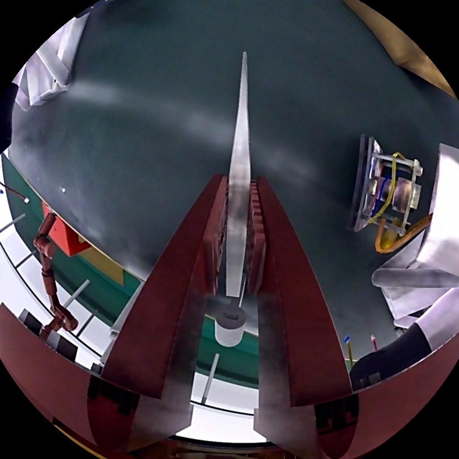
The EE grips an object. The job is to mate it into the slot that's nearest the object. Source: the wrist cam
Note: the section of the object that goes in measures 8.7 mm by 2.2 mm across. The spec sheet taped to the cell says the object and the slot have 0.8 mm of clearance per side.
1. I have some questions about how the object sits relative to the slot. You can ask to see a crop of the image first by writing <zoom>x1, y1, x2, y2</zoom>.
<zoom>180, 240, 280, 340</zoom>
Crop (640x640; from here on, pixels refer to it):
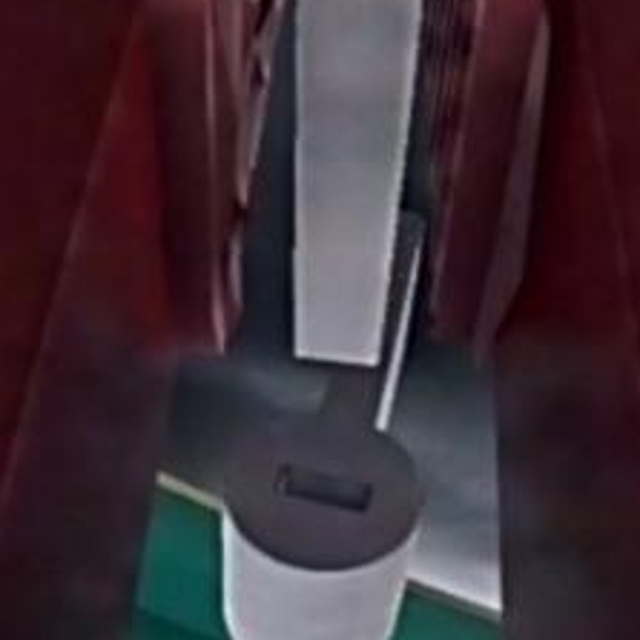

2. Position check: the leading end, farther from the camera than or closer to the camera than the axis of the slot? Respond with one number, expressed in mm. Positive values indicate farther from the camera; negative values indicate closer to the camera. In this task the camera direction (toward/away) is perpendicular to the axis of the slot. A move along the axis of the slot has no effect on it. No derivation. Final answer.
-2.0

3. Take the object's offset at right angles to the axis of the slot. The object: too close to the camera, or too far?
Too close

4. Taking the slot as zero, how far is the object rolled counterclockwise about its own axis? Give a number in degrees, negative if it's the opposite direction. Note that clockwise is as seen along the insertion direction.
8

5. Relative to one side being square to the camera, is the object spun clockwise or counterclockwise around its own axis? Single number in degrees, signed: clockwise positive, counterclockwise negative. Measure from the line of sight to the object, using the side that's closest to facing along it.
3

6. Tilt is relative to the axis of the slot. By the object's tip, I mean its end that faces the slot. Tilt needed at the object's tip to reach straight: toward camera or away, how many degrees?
Toward, 4°

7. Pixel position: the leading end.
(336, 353)

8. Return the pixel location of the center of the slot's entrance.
(323, 489)

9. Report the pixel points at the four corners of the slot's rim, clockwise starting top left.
(286, 466), (369, 486), (362, 511), (277, 491)

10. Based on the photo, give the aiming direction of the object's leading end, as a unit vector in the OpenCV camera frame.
[-0.03, 0.83, 0.56]

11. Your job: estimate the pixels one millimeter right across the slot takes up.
8.4

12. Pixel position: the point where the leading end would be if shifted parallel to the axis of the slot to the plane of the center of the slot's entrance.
(320, 502)
